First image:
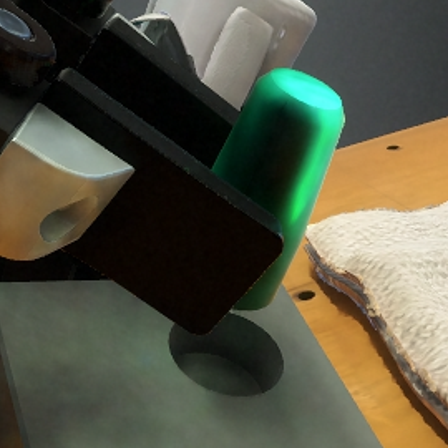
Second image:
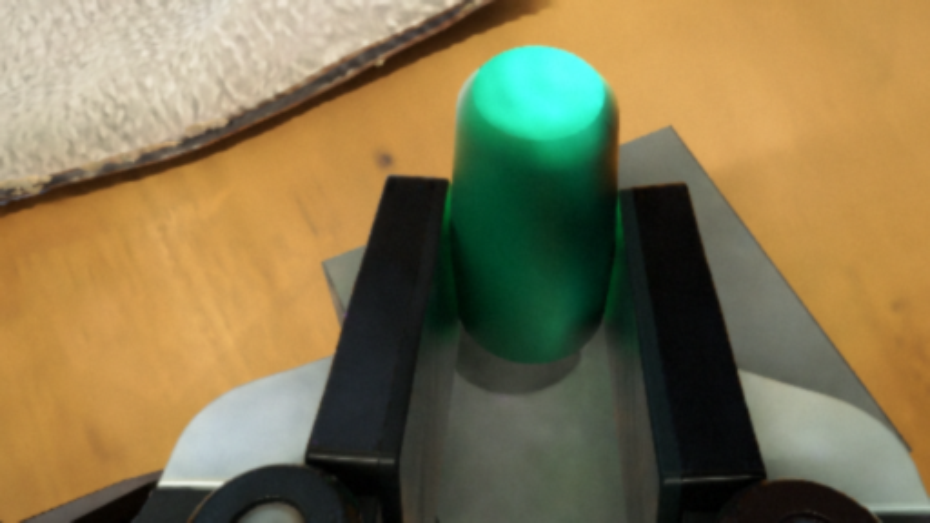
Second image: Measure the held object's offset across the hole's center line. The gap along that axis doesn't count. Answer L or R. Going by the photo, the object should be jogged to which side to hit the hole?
L
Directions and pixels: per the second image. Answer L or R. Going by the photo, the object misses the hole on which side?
R
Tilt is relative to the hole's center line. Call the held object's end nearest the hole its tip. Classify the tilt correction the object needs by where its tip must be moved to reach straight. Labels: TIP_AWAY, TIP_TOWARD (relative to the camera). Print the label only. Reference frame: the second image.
TIP_AWAY
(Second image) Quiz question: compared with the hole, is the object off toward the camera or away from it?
Toward it
